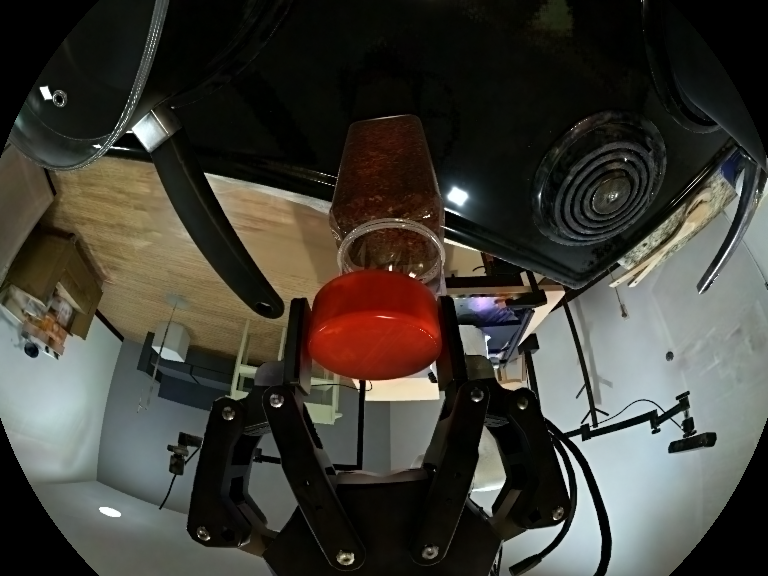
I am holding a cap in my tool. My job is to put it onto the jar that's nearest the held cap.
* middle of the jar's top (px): (392, 297)
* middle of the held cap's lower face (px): (374, 313)
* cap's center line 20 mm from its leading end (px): (374, 352)
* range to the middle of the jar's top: 12.8 cm
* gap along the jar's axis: 0.71 cm
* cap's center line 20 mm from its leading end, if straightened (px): (373, 355)

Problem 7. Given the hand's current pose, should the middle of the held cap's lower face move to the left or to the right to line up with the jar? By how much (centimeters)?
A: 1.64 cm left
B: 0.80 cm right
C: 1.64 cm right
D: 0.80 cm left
B

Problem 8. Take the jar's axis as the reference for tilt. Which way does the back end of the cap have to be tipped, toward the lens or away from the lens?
Away from the lens

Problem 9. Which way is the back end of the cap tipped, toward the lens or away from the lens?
Toward the lens

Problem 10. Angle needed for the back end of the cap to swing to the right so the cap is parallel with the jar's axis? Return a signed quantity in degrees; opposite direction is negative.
-1

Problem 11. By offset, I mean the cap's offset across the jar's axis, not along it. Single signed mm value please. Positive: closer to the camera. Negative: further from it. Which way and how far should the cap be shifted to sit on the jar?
1.8

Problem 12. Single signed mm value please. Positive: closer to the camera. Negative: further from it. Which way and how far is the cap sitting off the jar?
-1.8
